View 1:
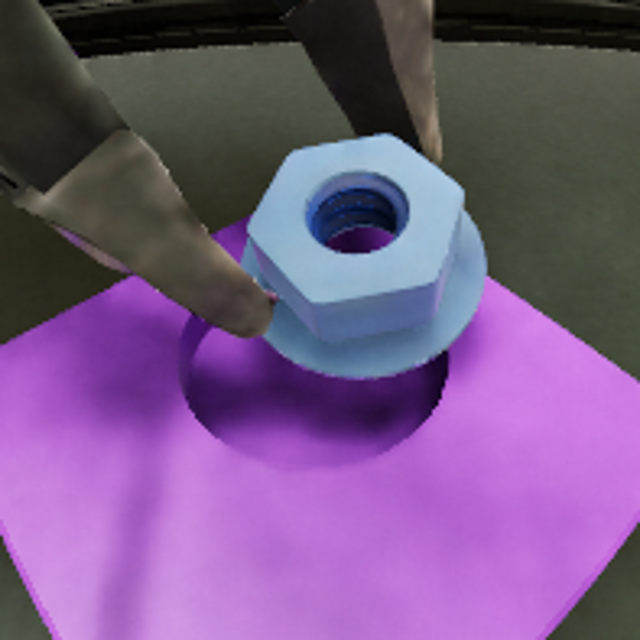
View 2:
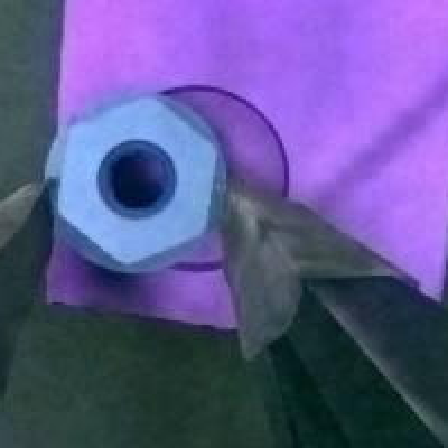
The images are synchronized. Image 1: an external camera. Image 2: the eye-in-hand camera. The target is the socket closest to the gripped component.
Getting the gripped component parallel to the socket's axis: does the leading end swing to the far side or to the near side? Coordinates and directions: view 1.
near side
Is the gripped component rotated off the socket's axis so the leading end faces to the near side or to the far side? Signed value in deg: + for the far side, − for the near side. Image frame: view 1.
13
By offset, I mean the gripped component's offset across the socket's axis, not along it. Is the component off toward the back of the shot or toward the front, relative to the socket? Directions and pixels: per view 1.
Toward the back
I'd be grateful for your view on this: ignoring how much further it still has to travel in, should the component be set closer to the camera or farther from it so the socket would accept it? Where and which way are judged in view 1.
closer
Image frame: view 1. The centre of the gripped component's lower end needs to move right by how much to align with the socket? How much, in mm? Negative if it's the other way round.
-6.7
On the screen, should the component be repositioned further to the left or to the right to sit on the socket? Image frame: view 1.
It should be repositioned further to the left.
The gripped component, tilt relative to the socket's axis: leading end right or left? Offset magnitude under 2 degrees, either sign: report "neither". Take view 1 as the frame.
right
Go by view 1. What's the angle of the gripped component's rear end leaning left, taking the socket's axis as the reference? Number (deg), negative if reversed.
6
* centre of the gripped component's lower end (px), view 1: x=362, y=266
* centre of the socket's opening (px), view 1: x=313, y=346
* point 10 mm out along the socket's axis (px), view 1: x=311, y=297
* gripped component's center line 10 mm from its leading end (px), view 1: x=357, y=222
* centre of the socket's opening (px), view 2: x=192, y=179
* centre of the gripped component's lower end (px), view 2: x=136, y=181
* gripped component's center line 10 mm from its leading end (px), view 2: x=137, y=180
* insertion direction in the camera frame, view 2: [0.17, -0.06, 0.98]
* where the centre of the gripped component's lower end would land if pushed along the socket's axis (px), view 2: x=146, y=178
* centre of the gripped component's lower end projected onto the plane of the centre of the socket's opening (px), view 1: x=360, y=310
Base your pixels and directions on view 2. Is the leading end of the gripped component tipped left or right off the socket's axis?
left
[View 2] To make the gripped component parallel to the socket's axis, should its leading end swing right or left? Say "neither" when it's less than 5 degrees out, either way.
right
